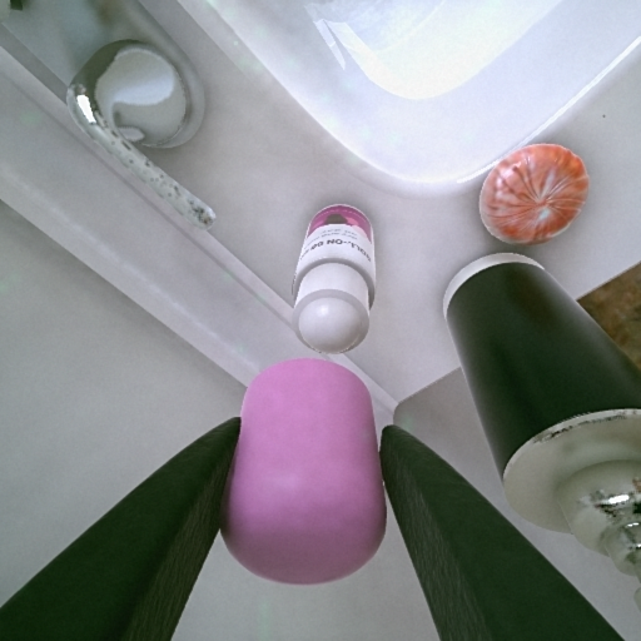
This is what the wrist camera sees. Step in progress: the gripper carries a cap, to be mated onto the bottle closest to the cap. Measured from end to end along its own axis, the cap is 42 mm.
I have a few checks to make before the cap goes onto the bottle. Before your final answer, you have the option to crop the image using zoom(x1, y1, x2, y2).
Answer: zoom(180, 230, 450, 500)
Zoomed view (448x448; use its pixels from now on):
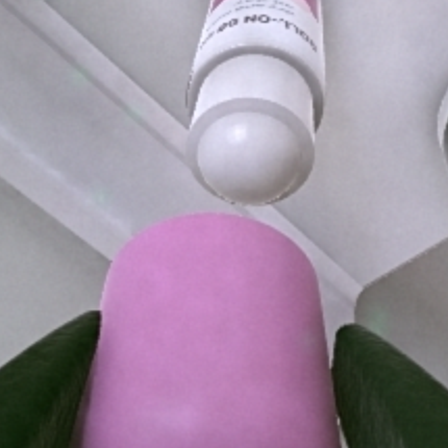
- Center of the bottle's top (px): x=246, y=182
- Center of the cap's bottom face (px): x=212, y=296
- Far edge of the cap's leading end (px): x=204, y=367
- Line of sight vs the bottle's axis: 36°
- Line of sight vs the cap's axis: 45°
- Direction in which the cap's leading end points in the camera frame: [0.00, -0.53, 0.85]
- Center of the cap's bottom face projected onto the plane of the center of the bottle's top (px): x=230, y=176

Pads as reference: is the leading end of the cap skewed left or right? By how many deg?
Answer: 0°

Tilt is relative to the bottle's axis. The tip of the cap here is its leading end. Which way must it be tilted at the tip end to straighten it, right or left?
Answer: right

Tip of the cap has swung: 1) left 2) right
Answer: 1

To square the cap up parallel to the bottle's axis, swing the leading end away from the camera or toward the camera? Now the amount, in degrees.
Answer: 1° toward
